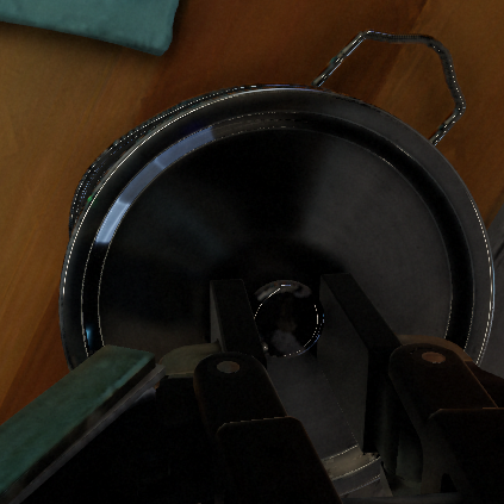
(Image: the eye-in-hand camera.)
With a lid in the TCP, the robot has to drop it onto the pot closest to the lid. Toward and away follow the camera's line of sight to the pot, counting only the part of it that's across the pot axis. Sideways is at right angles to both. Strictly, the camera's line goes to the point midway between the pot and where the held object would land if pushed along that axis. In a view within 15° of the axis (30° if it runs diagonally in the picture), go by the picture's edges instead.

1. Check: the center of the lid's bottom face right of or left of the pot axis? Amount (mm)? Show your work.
Leading end at [275, 304], pot at [260, 266]
Gap along the axis ≈ 26.9 mm
Pushed straight on, it lands at [255, 266]
Its miss has a component of 3.6 px left
Scale that way ≈ 3.81 px/mm
Offset = 3.6 / 3.81 = 0.9 mm
Answer: left, 0.9 mm
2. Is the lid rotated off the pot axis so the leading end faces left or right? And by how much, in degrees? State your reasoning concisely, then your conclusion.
Leading end at [275, 304]
10 mm back along its center line: [283, 318]
If it were straight, that would be at [283, 321]
The difference has a component of 1.6 px right
At about 4.62 px/mm, that's 1.6 / 4.62 = 0.3 mm
Its tail end leans asin(0.3 / 10) = 2° that way, so its leading end points left
Answer: left, 2°
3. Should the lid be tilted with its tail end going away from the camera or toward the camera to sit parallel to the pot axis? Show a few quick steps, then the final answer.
Leading end at [275, 304]
10 mm back along its center line: [283, 318]
If it were straight, that would be at [283, 321]
The difference has a component of 2.9 px toward the camera
At about 4.22 px/mm, that's 2.9 / 4.22 = 0.7 mm
Its tail end leans asin(0.7 / 10) = 4° that way, so its leading end points away from the camera
Answer: away
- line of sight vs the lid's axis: 20°
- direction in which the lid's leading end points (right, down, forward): [-0.02, -0.19, 0.98]
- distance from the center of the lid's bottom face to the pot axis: 1.1 mm
